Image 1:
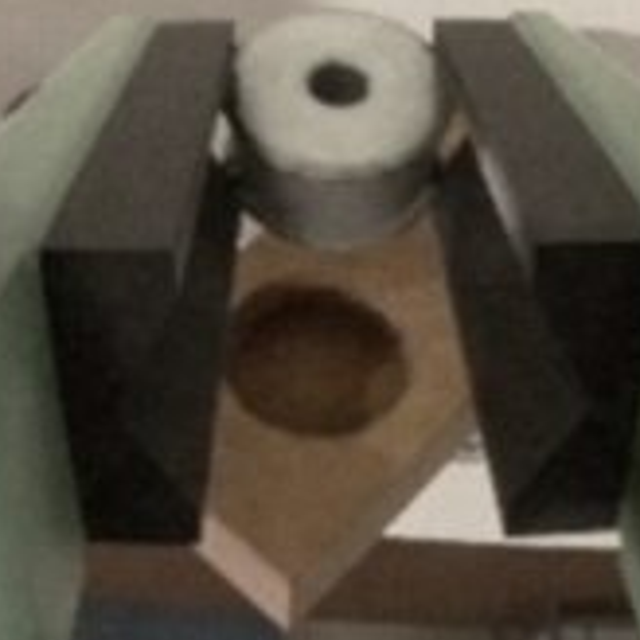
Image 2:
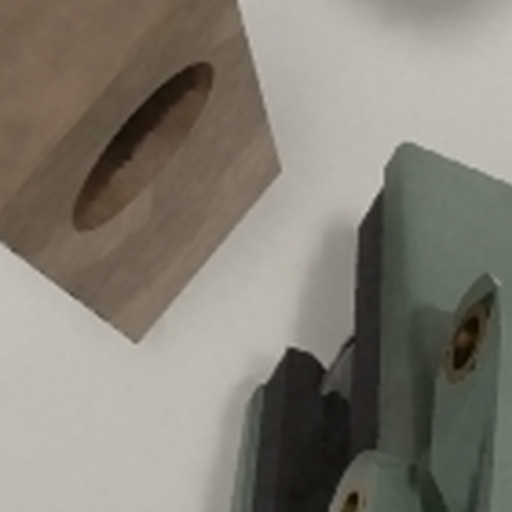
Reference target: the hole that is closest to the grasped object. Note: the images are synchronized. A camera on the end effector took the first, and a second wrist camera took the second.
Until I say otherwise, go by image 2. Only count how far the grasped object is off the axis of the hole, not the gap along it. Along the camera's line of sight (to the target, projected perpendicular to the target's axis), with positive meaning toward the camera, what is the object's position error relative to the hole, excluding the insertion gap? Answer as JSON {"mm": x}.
{"mm": -3}
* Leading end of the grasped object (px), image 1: (332, 164)
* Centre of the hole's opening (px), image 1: (317, 350)
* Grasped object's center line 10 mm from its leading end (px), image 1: (337, 95)
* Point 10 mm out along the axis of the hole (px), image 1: (320, 306)
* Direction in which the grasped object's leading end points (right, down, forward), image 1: [-0.03, 0.61, 0.79]
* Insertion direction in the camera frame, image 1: [-0.03, 0.63, 0.78]
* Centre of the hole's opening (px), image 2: (144, 148)
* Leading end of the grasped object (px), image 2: (374, 314)
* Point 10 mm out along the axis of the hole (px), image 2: (215, 203)
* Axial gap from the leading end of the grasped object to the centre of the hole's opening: 32 mm
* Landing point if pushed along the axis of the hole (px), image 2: (156, 143)
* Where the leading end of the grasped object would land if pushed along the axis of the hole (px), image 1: (321, 331)
